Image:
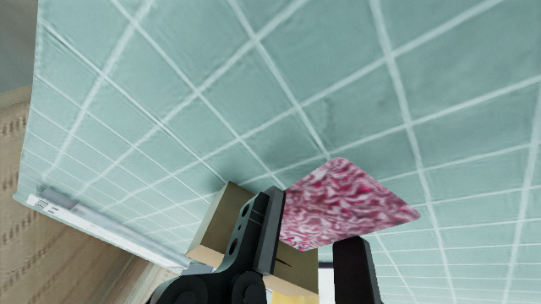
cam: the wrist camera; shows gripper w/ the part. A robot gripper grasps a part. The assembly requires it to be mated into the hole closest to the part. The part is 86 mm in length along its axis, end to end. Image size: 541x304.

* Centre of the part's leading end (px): [272, 236]
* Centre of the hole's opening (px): [263, 253]
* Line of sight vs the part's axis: 37°
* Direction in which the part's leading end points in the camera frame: [-0.56, 0.54, 0.63]
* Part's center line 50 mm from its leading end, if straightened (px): [322, 214]
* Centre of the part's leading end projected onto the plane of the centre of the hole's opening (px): [257, 243]
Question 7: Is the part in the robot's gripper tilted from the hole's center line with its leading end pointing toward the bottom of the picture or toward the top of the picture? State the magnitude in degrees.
Up, 1°
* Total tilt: 1°
